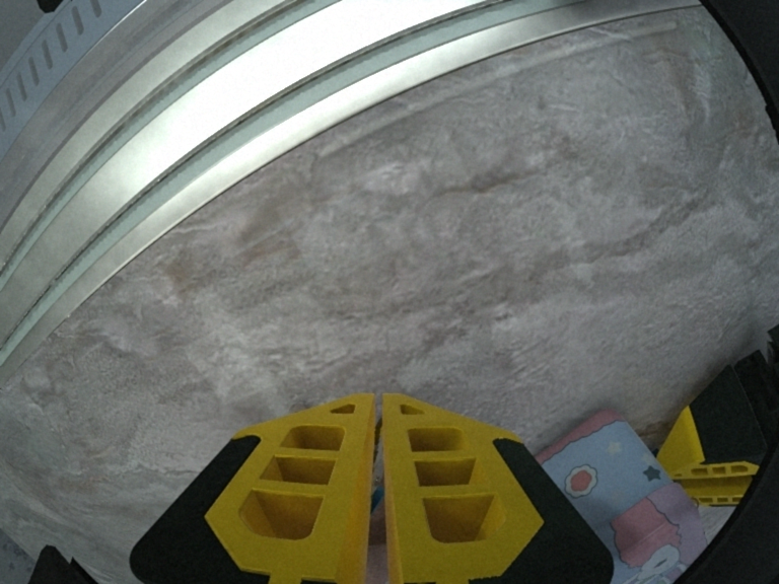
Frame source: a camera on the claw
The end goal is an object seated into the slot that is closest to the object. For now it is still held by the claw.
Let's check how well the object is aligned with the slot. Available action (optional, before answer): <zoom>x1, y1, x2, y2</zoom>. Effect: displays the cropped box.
<zoom>270, 380, 440, 550</zoom>
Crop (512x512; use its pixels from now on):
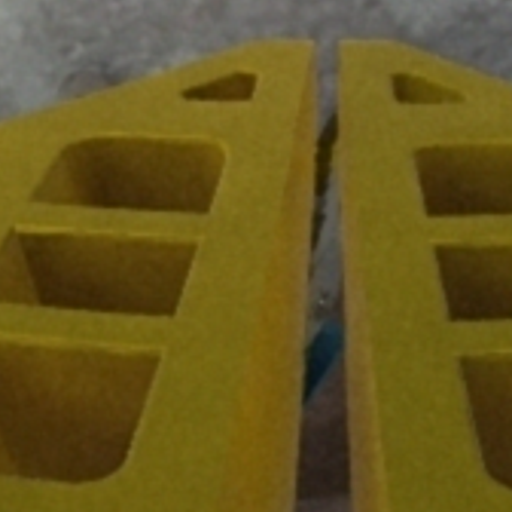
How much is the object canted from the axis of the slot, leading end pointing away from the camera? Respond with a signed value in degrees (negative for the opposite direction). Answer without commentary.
1
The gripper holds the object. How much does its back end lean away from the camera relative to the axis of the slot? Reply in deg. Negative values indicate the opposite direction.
-1
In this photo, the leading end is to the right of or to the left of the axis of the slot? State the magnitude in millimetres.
Right, 0.2 mm
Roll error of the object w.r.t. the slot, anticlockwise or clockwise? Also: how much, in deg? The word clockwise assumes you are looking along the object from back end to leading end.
0°
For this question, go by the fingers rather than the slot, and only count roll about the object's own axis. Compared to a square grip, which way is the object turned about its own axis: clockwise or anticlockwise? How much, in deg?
Clockwise, 25°
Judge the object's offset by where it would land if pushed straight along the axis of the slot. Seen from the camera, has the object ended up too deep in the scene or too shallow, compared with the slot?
Too deep
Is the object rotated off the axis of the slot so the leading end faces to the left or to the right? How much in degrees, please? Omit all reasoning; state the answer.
Right, 1°
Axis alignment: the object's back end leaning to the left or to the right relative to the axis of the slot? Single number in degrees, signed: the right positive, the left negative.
-1
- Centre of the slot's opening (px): [296, 383]
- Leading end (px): [307, 331]
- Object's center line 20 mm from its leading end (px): [325, 207]
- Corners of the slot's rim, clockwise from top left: [314, 327], [345, 341], [277, 443], [243, 427]
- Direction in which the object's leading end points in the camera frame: [-0.11, 0.92, 0.37]
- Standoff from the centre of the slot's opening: 5.9 mm
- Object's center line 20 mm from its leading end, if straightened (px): [328, 204]
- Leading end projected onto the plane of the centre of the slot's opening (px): [302, 363]
